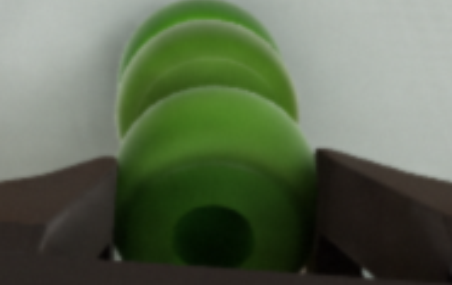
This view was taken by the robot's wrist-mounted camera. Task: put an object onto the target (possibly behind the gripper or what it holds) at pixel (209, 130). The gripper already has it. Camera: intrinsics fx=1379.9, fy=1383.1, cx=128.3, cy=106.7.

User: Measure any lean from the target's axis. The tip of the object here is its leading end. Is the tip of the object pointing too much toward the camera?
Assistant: Yes
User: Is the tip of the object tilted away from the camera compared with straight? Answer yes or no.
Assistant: no
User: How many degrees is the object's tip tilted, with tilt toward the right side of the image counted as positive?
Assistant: 6°
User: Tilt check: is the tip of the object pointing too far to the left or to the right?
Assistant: right
